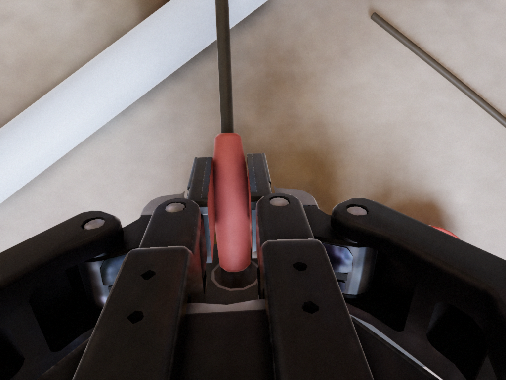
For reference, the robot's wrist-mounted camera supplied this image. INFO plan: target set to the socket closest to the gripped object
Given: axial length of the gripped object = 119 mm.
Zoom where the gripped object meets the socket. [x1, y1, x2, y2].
[150, 140, 340, 330]
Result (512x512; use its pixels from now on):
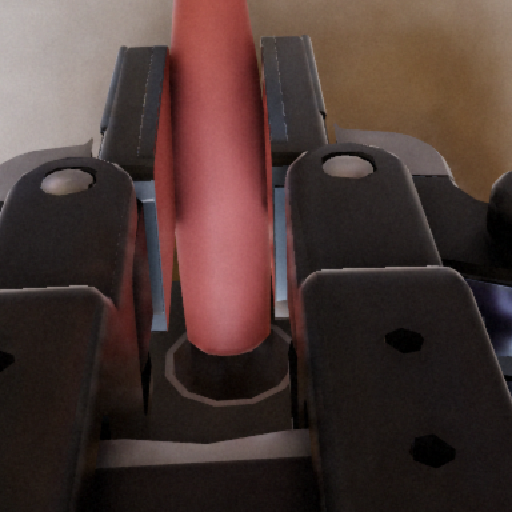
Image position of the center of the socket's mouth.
[232, 359]
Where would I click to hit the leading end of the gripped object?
[229, 346]
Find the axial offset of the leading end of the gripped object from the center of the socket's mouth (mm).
2.8 mm
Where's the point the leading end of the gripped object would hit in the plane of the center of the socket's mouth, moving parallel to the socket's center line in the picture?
[230, 362]
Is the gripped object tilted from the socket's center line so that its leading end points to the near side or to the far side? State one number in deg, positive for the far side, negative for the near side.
-19.5
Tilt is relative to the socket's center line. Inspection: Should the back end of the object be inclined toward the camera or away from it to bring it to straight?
The back end should be inclined 19.5° toward the camera.
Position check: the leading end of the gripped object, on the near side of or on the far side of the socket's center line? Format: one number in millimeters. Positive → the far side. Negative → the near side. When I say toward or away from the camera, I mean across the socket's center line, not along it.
-0.6
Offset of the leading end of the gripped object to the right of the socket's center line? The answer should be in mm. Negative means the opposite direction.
-0.4
